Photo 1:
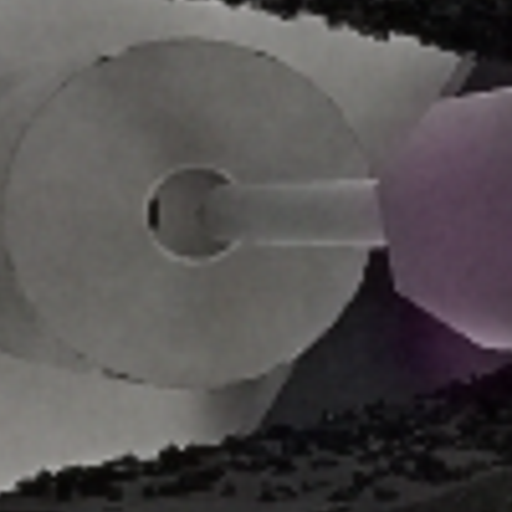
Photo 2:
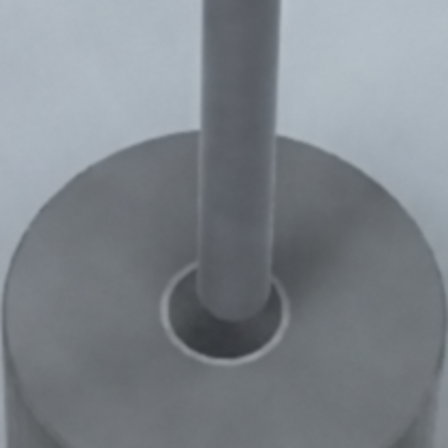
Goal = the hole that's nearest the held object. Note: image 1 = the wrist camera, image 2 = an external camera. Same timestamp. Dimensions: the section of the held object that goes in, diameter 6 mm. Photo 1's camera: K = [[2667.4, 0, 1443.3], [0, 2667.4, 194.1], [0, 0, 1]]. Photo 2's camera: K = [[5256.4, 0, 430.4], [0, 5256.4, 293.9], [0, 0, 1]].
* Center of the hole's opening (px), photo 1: (196, 213)
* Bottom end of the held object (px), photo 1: (223, 213)
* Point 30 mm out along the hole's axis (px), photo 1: (283, 214)
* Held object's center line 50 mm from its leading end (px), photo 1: (376, 213)
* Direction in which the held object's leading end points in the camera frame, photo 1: [-0.63, 0.00, 0.78]
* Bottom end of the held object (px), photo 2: (233, 298)
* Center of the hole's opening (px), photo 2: (225, 310)
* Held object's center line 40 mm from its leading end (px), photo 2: (241, 12)
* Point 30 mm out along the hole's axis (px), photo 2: (231, 106)
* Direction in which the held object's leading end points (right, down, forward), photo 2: [-0.05, 0.54, 0.84]
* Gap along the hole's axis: 4.1 mm
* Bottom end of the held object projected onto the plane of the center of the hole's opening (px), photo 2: (232, 324)
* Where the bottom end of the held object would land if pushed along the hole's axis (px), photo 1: (212, 213)
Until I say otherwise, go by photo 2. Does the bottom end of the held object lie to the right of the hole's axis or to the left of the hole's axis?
Right
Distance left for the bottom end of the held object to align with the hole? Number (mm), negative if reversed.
0.6
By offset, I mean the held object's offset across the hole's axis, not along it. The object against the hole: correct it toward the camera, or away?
away
